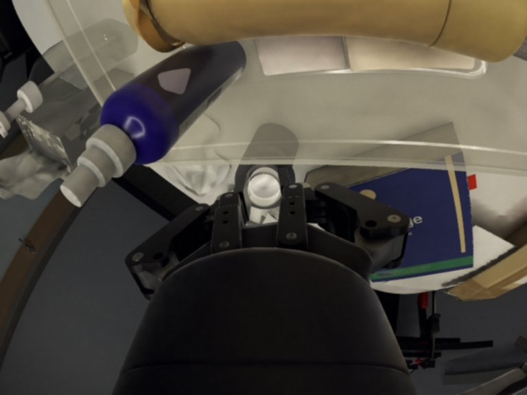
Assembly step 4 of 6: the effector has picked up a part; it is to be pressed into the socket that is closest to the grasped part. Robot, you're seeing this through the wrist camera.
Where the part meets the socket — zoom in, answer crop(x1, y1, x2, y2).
crop(200, 140, 300, 240)
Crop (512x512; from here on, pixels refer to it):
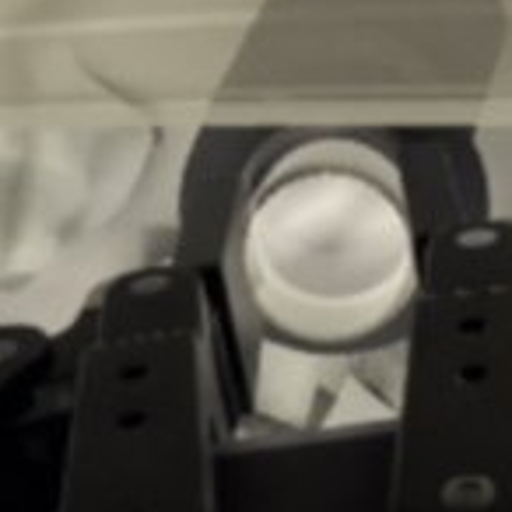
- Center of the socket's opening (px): (334, 213)
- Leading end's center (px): (334, 219)
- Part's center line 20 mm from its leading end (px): (331, 236)
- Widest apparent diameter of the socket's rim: 180 px
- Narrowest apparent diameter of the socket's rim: 171 px
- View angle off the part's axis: 7°
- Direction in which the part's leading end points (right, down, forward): [0.03, -0.18, 0.98]
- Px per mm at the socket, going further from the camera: 5.7
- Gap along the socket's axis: 4.6 mm
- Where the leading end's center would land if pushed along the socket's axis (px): (334, 211)
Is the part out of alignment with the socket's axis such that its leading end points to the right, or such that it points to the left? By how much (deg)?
Right, 2°
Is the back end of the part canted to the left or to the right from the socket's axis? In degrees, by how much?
Left, 2°
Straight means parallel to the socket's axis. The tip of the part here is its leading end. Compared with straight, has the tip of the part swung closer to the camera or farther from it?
farther
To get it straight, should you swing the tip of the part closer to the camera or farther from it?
closer
